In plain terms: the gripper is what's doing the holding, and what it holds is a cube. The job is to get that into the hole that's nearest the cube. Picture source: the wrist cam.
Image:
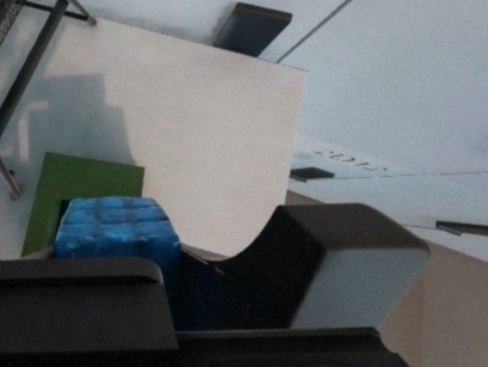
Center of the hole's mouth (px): [81, 241]
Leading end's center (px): [114, 237]
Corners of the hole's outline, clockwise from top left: [53, 196], [124, 209], [113, 292], [36, 274]
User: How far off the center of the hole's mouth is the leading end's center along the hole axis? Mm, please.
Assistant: Can't tell exactly at this size: probably 26 to 49 mm. A closer look would help.
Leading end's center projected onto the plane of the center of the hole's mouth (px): [116, 229]
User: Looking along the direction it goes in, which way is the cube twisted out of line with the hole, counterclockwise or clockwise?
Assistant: It's twisted 10° counterclockwise out of line.
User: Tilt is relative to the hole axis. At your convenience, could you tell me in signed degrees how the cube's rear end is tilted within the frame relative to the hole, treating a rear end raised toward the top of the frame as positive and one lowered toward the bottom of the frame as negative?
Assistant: -15°
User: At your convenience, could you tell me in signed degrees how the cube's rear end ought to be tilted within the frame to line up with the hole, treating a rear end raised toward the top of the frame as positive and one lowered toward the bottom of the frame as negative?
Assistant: +15°
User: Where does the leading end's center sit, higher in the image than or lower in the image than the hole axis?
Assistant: Higher
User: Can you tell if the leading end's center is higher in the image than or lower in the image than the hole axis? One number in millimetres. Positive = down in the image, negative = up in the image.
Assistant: -10.2
